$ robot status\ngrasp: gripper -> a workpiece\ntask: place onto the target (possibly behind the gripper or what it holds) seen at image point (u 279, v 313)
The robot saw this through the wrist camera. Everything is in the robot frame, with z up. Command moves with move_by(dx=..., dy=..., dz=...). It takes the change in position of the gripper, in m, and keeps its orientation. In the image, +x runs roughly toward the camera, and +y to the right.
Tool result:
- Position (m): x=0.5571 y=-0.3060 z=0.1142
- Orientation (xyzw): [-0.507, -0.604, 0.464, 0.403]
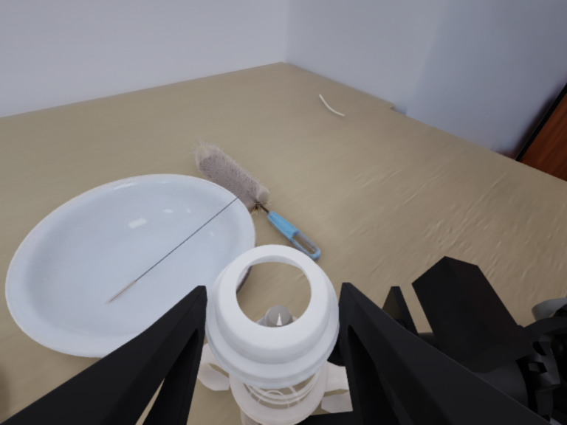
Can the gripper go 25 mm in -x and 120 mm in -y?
move_by(dx=-0.0250, dy=-0.1200, dz=0.0000)
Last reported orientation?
[-0.507, -0.604, 0.464, 0.403]
